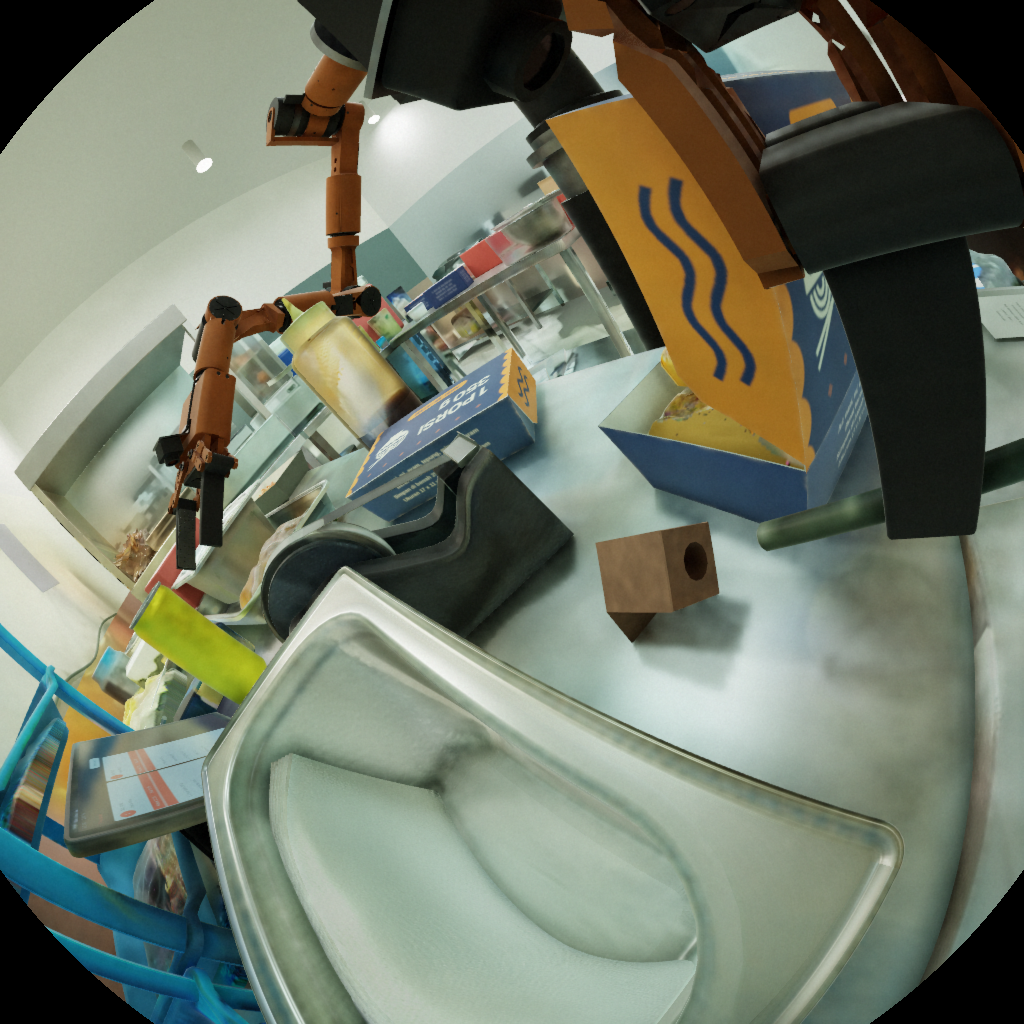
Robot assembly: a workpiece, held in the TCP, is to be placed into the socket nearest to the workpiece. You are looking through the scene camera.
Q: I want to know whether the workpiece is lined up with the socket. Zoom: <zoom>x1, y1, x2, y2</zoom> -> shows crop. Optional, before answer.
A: <zoom>600, 400, 860, 660</zoom>
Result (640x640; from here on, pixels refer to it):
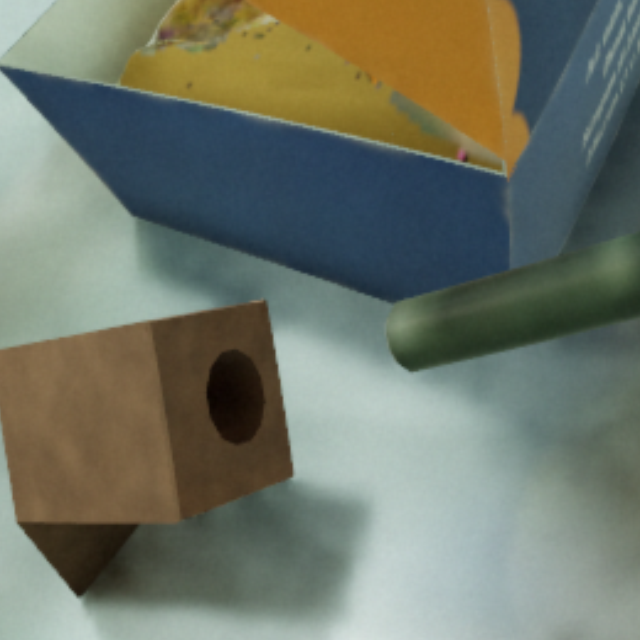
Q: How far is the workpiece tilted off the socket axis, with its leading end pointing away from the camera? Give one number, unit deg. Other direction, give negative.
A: +2.1
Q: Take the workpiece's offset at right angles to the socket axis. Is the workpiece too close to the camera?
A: Yes.
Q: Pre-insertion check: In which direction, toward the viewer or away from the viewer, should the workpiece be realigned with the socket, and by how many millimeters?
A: Away from the viewer, 5.7 mm
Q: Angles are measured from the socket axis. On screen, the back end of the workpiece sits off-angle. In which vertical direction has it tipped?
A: Up
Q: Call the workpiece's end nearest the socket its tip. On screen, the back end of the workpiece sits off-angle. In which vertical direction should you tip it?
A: Down
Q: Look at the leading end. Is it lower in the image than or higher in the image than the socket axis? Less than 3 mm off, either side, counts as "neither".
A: higher
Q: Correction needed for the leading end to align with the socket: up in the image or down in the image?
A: down
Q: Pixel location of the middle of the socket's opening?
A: x=236, y=397
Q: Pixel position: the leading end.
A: x=400, y=337
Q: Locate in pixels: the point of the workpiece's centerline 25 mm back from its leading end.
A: x=594, y=287
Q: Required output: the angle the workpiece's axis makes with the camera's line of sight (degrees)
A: 59.7°
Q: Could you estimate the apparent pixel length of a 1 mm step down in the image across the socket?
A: 7.4
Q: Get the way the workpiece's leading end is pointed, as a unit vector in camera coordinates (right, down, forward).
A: [-0.43, 0.23, 0.87]
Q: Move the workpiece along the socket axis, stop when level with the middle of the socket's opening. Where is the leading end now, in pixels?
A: x=207, y=368
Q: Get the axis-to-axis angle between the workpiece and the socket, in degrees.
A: 4.1°
